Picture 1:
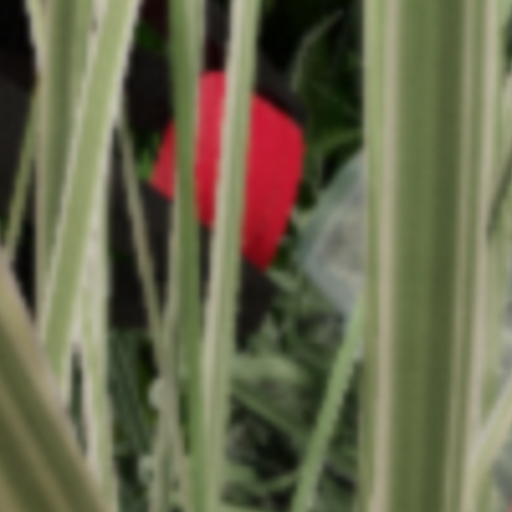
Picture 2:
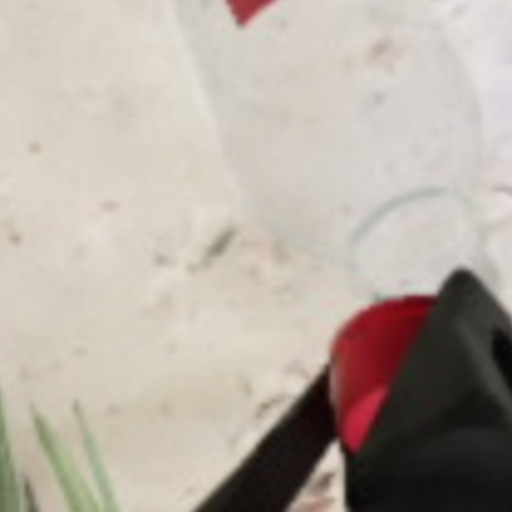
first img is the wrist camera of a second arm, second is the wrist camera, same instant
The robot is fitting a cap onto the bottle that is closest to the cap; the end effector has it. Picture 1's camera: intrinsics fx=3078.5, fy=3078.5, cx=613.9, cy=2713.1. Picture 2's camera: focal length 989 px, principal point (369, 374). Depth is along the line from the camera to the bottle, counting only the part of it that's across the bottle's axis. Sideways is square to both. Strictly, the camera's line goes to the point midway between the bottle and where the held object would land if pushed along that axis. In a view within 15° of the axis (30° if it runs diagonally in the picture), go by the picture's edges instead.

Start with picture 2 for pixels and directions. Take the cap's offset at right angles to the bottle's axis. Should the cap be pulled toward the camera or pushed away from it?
pushed
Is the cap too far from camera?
No
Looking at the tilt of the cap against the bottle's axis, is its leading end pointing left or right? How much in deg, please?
Right, 12°
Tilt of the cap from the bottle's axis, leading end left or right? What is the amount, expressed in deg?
Right, 12°
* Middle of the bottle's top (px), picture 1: (340, 207)
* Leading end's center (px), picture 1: (260, 217)
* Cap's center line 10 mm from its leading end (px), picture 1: (215, 186)
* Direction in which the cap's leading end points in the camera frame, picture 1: [0.80, 0.14, 0.58]
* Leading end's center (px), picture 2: (409, 349)
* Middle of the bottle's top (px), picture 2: (445, 303)
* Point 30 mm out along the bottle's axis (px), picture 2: (505, 416)
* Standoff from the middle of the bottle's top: 10.0 mm
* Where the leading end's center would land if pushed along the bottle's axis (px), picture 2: (391, 312)
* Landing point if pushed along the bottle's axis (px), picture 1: (299, 260)
